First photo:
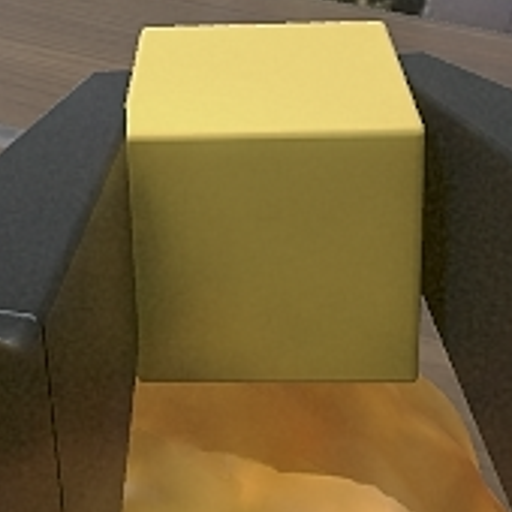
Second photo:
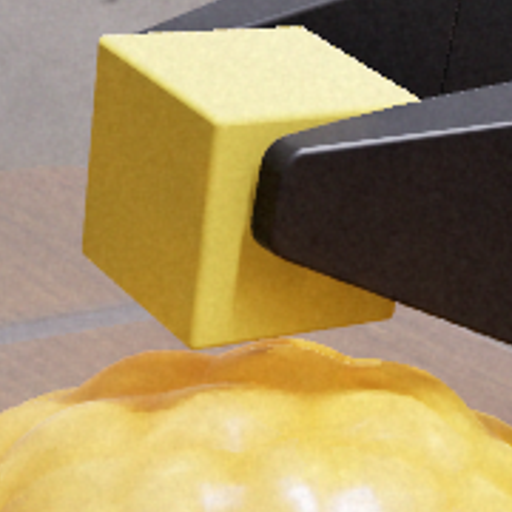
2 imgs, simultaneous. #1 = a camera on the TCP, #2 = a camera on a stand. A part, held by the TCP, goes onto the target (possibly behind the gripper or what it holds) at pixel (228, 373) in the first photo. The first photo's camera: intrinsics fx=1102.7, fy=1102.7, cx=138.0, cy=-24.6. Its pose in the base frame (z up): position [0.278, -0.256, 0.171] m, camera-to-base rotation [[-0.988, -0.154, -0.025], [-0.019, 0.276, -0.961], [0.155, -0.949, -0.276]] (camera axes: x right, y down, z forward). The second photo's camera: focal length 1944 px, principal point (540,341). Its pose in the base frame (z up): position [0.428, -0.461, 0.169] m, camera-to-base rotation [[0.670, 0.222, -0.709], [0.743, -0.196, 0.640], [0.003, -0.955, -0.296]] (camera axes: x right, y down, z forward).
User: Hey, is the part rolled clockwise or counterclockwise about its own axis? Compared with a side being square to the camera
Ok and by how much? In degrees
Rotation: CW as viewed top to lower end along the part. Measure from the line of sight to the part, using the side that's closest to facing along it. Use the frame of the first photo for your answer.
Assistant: 1° counterclockwise
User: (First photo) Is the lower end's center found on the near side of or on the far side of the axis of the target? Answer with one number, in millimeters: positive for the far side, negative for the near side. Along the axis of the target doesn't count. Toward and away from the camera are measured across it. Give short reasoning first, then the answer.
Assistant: The first photo: lower end at (271,302), target at (228,373)
The second photo: lower end at (236,287), target at (274,351)
Let g be the gap along the axis, d the offset away from the first photo's camera, and s the offset to the right in the first photo
s ≈ 2.6 mm
In the first photo it looks 7.4 mm out along the axis: 0.82 g + 0.57 d - 0.01 s = 7.4
In the second photo it looks -3.7 mm across the axis (right is positive): -0.92 d - 0.38 s = -3.7
Solving: g = 7.0 mm, d = 2.9 mm
Answer: 2.9
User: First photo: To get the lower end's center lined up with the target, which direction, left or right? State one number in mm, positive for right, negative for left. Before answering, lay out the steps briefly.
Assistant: Lower end at (271,302), target at (228,373)
Gap along the axis ≈ 6.9 mm
Pushed straight on, it lands at (258,363)
Its miss has a component of 26.8 px right
Scale that way ≈ 10.33 px/mm
Offset = 26.8 / 10.33 = 2.6 mm
Answer: -2.6
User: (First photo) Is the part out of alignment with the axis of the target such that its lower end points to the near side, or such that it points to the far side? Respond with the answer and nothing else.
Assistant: Far side
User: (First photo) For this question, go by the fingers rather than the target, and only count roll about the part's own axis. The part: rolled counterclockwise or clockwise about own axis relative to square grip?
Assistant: Clockwise
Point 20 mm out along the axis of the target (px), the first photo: (267,189)
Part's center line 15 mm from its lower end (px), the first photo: (267,164)
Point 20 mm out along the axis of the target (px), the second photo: (267,169)
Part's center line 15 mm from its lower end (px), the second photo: (252,156)
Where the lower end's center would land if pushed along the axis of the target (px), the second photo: (239,349)
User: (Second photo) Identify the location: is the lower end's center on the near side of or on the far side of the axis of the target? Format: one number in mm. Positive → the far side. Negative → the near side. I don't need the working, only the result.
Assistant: 1.3
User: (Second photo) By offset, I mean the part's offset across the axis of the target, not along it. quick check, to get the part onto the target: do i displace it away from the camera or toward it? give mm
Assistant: toward the camera, 1.3 mm
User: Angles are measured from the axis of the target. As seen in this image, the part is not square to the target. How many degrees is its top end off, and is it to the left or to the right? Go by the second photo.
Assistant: 8 degrees, to the right
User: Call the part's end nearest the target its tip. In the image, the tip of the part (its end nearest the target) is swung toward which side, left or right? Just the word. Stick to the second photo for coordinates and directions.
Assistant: left
